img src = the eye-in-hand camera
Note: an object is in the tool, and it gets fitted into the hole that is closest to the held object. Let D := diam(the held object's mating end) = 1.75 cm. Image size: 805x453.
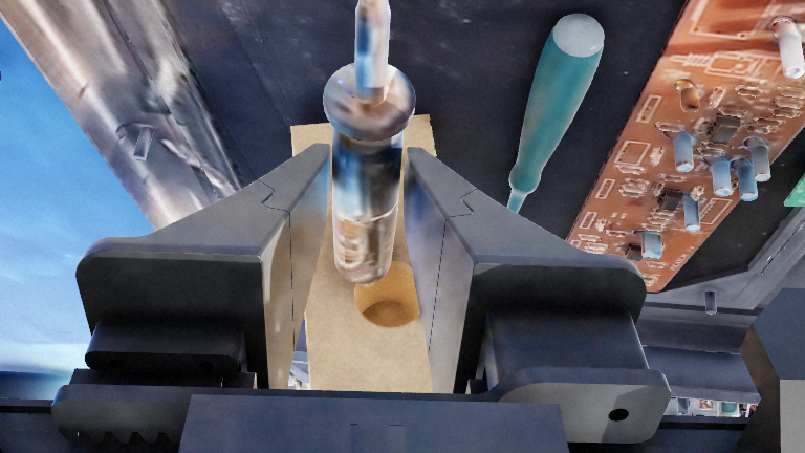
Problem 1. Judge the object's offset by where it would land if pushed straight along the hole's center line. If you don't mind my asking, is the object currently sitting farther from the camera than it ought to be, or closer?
farther
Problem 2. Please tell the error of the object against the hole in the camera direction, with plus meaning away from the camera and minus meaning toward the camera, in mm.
+10.2 mm
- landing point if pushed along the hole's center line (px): [363, 262]
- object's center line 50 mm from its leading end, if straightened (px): [360, 173]
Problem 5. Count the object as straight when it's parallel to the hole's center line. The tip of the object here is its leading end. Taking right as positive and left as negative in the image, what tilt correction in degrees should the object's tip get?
2°
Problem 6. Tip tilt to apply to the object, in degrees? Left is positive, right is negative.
-2°
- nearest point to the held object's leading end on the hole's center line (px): [390, 291]
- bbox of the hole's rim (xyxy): [354, 260, 426, 327]
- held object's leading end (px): [363, 260]
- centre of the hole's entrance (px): [390, 293]
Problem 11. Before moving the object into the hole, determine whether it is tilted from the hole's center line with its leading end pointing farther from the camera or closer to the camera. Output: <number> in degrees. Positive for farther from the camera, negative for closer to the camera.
0
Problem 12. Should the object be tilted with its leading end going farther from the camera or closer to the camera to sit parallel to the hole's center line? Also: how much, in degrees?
0 degrees
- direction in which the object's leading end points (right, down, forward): [-0.06, 0.47, 0.88]
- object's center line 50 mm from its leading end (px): [366, 172]
